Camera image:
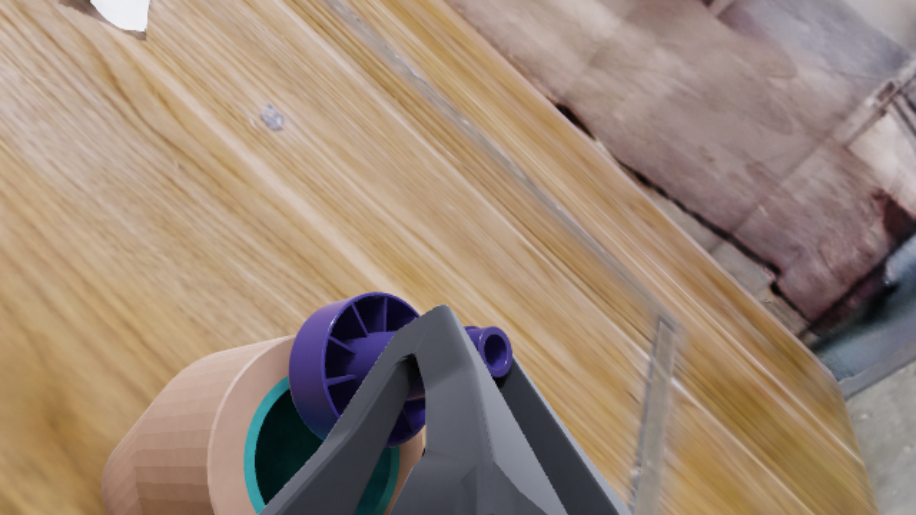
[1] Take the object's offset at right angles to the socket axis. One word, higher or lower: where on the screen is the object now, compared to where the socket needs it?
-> higher
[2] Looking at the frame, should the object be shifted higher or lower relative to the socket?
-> Lower
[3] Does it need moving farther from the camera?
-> No.
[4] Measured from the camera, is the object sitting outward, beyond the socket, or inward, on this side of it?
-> Outward
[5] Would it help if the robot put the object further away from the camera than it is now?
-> No
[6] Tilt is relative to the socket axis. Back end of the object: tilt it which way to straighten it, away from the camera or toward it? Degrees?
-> Toward the camera, 4°
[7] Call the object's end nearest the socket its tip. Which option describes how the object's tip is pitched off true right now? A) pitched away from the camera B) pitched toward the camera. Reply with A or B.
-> B
